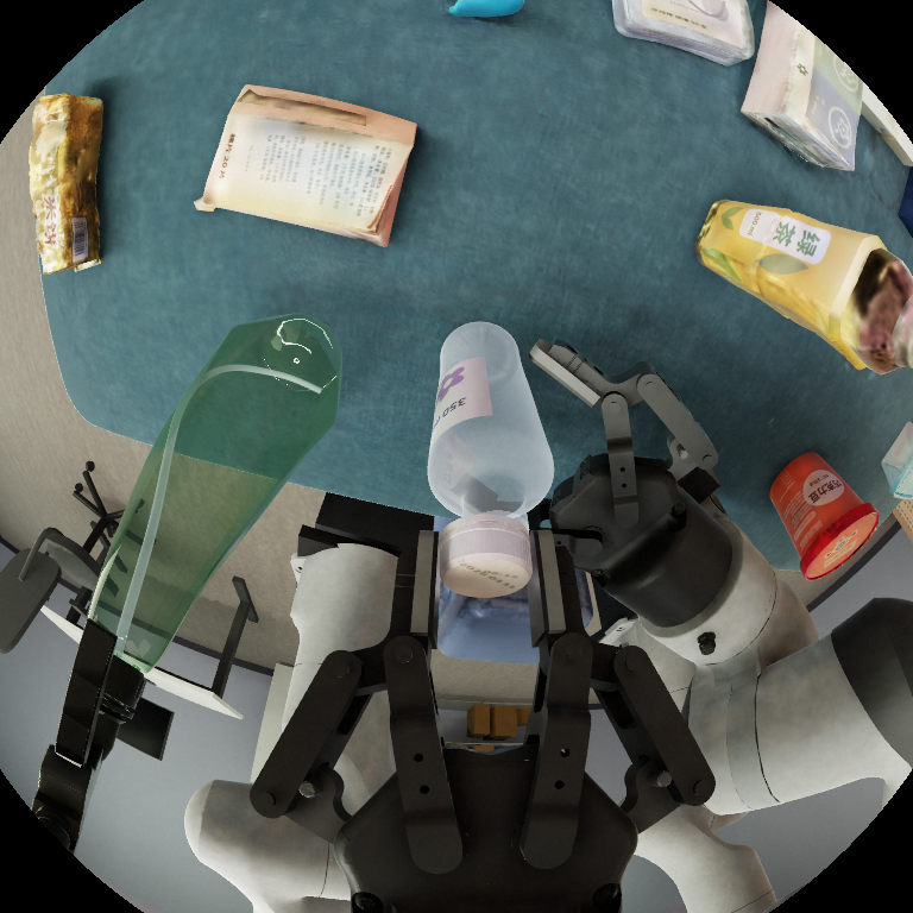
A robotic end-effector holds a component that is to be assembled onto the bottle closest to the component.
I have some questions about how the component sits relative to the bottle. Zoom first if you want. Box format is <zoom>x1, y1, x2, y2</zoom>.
<zoom>400, 460, 550, 610</zoom>
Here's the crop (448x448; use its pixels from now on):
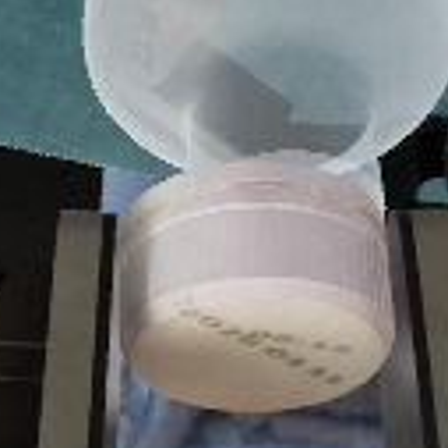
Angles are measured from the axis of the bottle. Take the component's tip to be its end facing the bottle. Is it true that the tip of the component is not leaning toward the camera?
No
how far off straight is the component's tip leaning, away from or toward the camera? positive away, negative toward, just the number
-4.9°
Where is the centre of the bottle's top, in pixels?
[286, 217]
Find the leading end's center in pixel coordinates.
[252, 238]
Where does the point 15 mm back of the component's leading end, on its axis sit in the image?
[255, 345]
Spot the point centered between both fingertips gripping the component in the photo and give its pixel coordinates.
[253, 292]
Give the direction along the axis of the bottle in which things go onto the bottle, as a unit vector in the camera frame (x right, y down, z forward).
[0.03, -0.64, 0.77]
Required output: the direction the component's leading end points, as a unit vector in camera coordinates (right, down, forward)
[0.02, -0.71, 0.71]
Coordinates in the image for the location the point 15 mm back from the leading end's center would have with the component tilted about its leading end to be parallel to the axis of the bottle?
[255, 340]
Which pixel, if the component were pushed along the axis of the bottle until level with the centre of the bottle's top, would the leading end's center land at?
[251, 217]
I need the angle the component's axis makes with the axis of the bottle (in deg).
4.9 degrees
